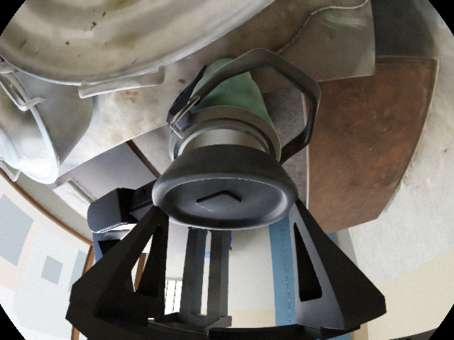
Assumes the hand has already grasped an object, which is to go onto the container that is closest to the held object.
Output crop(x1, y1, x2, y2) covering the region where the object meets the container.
crop(150, 70, 310, 230)
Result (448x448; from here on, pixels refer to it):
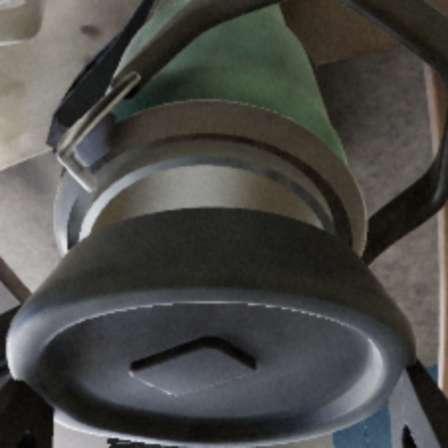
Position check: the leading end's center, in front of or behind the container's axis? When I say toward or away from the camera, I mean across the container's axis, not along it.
in front
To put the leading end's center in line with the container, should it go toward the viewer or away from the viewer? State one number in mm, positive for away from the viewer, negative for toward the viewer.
4
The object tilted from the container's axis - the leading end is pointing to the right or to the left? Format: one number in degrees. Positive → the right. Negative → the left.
-1
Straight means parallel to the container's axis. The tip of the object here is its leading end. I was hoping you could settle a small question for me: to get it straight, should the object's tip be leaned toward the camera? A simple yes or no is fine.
No
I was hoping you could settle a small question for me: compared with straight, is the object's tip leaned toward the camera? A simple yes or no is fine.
Yes
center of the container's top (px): (207, 267)
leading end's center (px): (205, 316)
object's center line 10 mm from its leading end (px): (204, 355)
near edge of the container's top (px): (213, 155)
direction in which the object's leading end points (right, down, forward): [0.01, -0.82, 0.57]
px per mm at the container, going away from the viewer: 2.7
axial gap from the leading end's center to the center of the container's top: 20 mm
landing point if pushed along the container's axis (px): (208, 257)
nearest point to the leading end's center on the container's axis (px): (205, 326)
